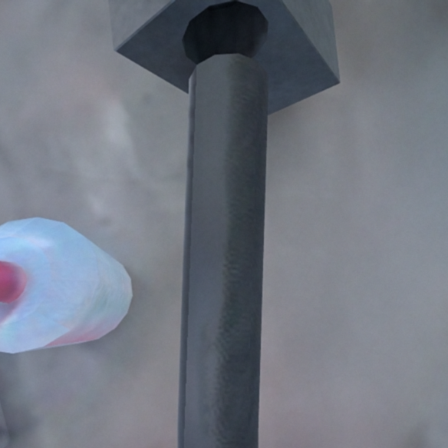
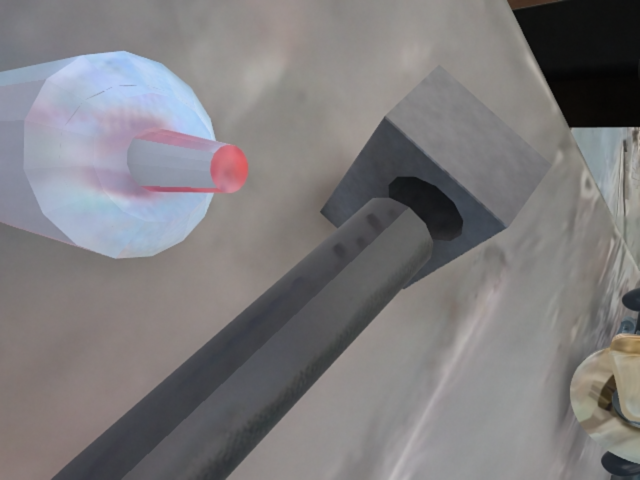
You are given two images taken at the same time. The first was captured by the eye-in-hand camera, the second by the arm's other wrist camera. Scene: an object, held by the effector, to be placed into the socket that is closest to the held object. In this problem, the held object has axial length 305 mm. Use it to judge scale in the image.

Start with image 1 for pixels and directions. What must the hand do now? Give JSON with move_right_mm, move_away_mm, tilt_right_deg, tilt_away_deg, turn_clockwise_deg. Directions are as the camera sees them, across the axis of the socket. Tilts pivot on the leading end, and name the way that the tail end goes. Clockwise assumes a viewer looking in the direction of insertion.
{"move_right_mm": 0.4, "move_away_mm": -4.2, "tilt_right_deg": 7, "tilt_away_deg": 4, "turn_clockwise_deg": 0}
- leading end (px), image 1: [228, 83]
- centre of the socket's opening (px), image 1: [225, 39]
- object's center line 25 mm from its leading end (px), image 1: [227, 136]
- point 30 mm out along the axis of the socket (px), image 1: [232, 106]
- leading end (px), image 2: [397, 230]
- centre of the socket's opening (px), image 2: [424, 209]
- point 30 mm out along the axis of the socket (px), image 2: [388, 251]
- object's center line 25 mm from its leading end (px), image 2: [365, 262]
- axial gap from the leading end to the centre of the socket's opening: 16.9 mm
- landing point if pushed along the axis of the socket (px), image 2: [416, 208]
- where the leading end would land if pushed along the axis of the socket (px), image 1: [224, 47]
